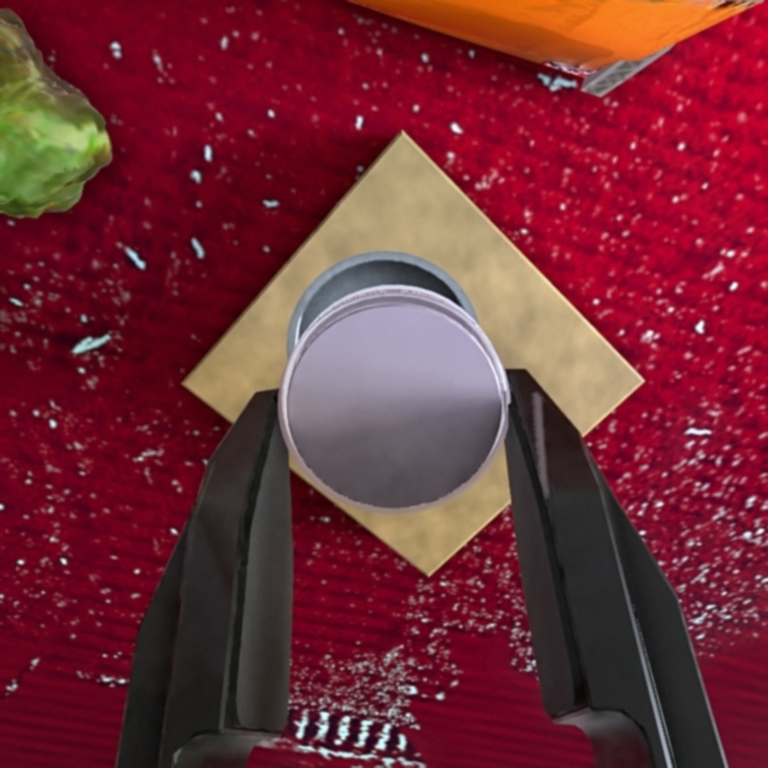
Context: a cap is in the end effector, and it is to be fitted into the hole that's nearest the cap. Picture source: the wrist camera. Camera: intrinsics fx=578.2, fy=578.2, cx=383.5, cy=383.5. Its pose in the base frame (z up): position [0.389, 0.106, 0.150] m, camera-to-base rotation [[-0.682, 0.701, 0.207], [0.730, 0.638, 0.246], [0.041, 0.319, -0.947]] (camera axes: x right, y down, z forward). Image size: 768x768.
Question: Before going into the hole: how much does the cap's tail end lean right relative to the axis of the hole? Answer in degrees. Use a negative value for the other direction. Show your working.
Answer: Leading end at (393, 388)
10 mm back along its center line: (393, 405)
If it were straight, that would be at (397, 407)
The difference has a component of 3.0 px left
At about 5.95 px/mm, that's 3.0 / 5.95 = 0.5 mm
Its tail end leans asin(0.5 / 10) = 3° that way, so its leading end points right
=> -3

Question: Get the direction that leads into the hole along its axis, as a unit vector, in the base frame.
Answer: [0.00, 0.00, -1.00]

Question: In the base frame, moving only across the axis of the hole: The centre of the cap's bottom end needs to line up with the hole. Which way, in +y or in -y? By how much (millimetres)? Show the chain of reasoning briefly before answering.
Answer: Move right ≈ -0.6 mm, along [-0.79, 0.61, 0.00]
Move away from the camera ≈ 0.4 mm, along [0.61, 0.79, 0.00]
y: -0.6 × 0.61 + 0.4 × 0.79 = 0.0 mm
=> 0.0 mm

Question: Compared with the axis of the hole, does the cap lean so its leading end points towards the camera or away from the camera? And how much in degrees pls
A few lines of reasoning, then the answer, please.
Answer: If it were straight, the cap would be seen about 19° from end-on
It's seen about 17° from end-on
Its tail end leans 19 - 17 = 2° towards the camera, so its leading end points away from the camera
=> 2° away

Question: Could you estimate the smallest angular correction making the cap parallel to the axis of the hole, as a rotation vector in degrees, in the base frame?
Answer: [-4, 0, 0]

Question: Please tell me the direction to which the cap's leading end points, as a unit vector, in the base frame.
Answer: [-0.01, 0.07, -1.00]

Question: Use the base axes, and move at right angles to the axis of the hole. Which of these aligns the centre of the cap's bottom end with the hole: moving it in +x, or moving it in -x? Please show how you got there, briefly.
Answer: Move right ≈ -0.6 mm, along [-0.79, 0.61, 0.00]
Move away from the camera ≈ 0.4 mm, along [0.61, 0.79, 0.00]
x: -0.6 × -0.79 + 0.4 × 0.61 = 0.7 mm
=> +x

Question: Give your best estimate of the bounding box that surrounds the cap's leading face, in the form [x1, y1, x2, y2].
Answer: [290, 284, 497, 482]

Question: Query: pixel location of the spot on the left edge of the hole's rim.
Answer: (296, 364)

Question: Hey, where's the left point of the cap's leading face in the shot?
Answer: (292, 403)

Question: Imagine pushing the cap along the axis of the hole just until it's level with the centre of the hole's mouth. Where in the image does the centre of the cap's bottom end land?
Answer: (386, 348)
